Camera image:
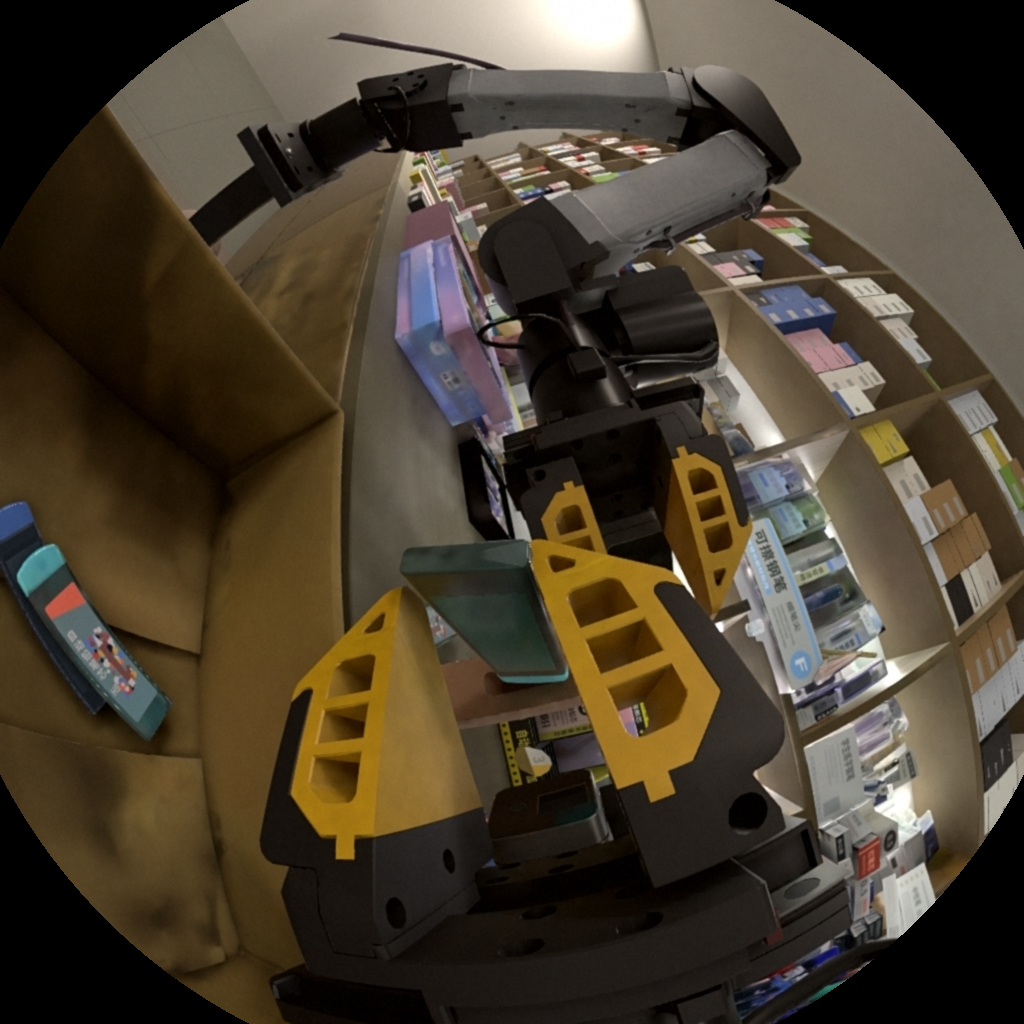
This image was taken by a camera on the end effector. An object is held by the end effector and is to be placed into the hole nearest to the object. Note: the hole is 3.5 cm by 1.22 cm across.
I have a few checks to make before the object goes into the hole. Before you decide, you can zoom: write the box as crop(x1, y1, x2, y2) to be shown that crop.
crop(370, 460, 640, 730)
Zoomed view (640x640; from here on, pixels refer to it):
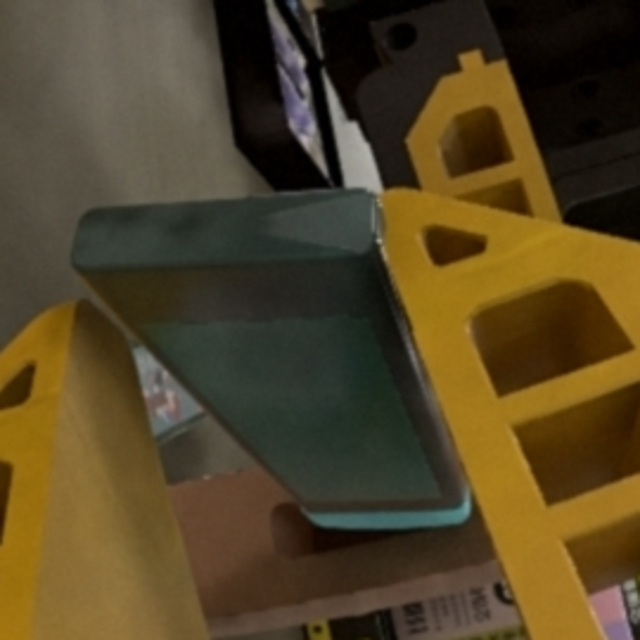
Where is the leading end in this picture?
(393, 509)
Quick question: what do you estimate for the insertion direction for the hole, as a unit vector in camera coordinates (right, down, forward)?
[0.29, 0.52, 0.80]
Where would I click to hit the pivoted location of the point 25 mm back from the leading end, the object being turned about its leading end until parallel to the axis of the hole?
(359, 487)
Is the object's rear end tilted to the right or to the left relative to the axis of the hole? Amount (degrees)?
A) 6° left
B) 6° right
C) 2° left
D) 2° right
B
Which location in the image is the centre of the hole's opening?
(351, 516)
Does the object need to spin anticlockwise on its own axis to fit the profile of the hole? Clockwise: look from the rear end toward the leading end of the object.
Yes
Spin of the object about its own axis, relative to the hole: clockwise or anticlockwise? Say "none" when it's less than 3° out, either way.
Clockwise
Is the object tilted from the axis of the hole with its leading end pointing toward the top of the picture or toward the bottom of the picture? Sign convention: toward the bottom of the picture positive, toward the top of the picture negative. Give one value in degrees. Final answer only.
4
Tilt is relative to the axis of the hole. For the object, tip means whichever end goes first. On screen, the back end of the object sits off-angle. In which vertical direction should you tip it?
Down
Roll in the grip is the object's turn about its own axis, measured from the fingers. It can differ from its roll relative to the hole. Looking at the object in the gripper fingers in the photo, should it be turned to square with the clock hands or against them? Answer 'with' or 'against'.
against
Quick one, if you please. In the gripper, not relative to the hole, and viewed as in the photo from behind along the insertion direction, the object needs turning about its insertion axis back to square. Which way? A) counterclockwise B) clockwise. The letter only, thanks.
A
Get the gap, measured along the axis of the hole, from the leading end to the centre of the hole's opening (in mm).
2
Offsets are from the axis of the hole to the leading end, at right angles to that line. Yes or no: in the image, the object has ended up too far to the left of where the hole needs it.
No
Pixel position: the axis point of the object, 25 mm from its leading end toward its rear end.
(373, 478)
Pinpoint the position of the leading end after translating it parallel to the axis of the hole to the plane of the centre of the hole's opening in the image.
(395, 511)
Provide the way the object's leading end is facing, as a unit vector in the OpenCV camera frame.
[0.20, 0.59, 0.78]
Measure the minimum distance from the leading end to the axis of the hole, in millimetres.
9
